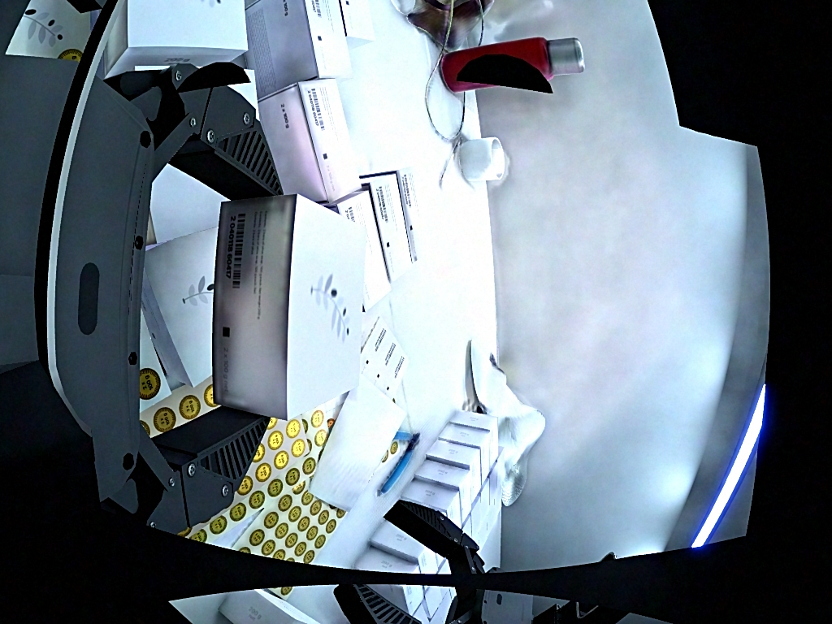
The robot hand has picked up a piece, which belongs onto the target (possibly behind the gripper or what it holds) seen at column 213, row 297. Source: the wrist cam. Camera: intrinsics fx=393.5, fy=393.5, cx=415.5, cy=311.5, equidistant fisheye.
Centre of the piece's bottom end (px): [263, 303]
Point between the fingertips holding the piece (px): [267, 306]
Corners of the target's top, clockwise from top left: [139, 253], [239, 212], [275, 331], [193, 388]
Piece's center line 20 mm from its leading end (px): [291, 305]
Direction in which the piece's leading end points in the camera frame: [-0.97, -0.06, 0.24]
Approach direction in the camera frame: [-0.86, -0.07, 0.50]
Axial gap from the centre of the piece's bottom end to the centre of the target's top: 70 mm
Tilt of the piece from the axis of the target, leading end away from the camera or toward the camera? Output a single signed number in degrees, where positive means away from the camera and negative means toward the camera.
-16
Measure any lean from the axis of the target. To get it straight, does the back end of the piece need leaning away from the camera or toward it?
Toward the camera
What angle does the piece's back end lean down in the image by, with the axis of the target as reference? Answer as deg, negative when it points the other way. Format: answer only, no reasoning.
-1
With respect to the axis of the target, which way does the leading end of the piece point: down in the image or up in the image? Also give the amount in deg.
1° down
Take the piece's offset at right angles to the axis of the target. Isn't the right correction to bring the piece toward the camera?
No
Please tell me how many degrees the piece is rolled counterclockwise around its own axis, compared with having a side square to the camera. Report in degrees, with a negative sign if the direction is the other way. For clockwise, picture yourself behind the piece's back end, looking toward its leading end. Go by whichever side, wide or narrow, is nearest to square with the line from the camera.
2
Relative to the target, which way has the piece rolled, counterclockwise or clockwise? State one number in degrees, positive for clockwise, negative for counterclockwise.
26
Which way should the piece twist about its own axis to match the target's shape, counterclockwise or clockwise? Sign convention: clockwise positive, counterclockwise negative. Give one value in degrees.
-26
